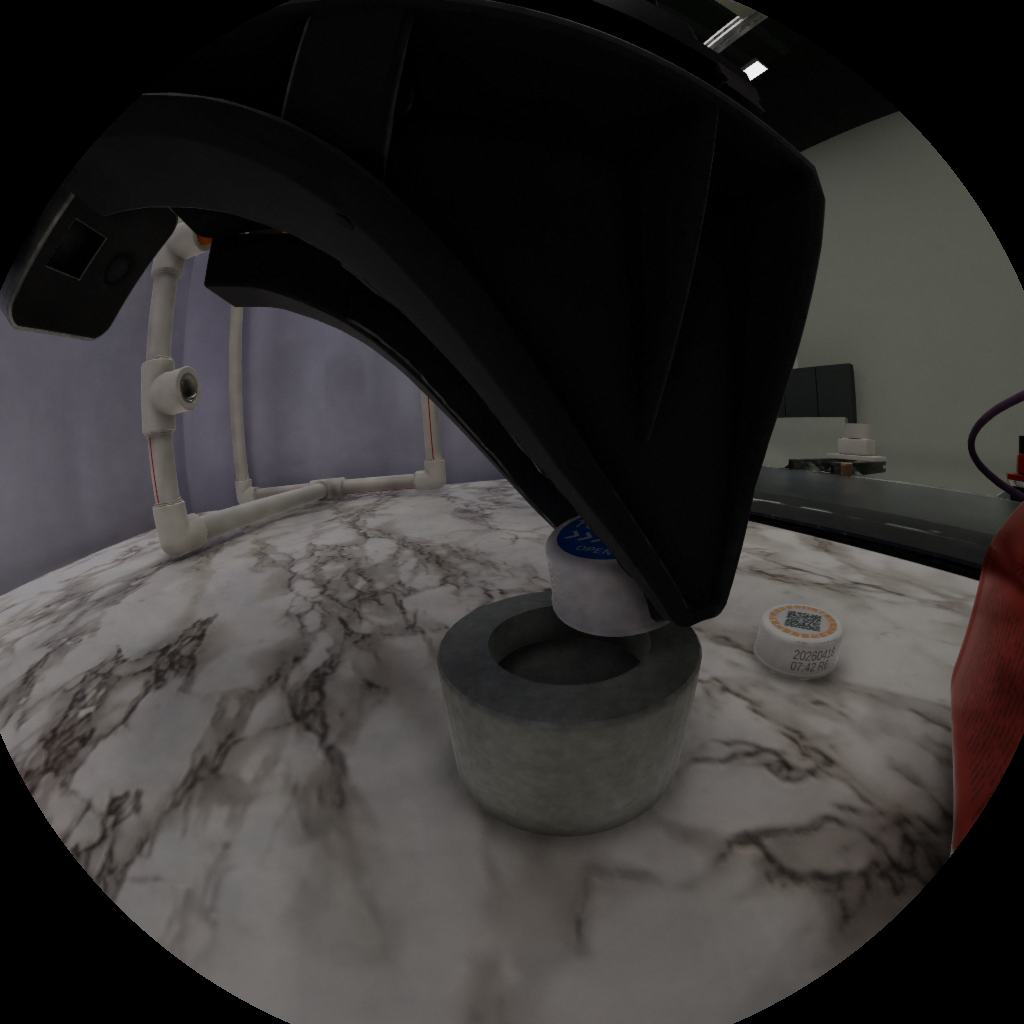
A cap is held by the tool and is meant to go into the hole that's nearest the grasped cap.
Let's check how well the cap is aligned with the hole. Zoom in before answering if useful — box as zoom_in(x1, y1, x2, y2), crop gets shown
zoom_in(420, 420, 860, 860)
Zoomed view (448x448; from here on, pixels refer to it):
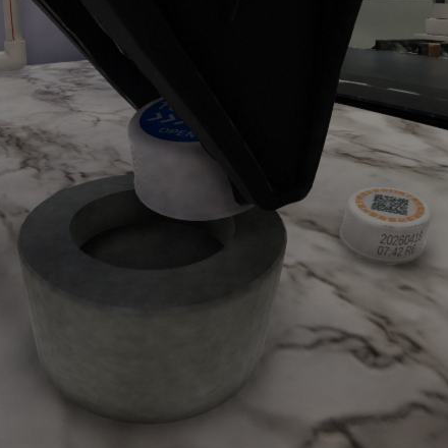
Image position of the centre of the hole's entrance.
(152, 221)
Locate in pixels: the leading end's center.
(206, 175)
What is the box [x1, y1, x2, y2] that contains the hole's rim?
[69, 188, 234, 269]
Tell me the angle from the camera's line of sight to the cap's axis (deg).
57°
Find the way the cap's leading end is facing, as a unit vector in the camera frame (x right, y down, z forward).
[0.21, 0.93, 0.32]
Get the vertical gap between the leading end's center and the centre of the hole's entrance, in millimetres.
5.1 mm
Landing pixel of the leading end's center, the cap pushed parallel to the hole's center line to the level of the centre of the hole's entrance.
(205, 196)
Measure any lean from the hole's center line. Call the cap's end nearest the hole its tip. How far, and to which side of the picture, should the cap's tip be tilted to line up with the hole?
7° to the left
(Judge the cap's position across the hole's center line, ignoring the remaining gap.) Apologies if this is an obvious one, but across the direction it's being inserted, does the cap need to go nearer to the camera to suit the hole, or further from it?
nearer
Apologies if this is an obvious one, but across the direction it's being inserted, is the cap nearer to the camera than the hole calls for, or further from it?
further
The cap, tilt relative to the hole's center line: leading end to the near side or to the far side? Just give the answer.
Far side
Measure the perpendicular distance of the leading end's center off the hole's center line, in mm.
15.8 mm
